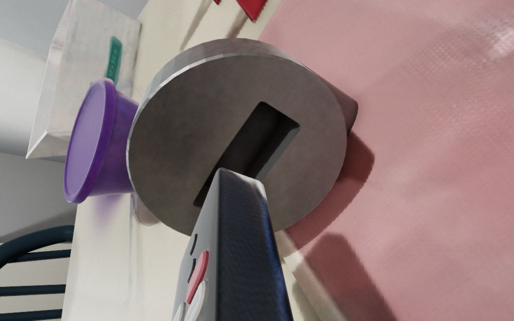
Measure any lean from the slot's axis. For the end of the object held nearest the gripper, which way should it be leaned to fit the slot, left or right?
right
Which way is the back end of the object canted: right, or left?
It's canted left.
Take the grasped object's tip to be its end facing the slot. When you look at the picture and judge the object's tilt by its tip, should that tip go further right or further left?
The tip should go further left.
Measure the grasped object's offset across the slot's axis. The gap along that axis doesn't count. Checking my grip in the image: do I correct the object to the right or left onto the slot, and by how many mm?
Right, 12.2 mm
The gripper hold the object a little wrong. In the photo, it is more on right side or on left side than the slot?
Left side
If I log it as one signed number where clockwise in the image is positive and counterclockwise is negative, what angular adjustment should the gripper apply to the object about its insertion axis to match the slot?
11.1°
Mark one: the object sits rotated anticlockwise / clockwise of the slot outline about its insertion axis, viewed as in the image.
anticlockwise
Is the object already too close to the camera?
No
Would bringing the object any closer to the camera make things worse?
No
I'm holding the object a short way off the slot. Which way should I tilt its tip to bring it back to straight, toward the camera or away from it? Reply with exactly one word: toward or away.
toward
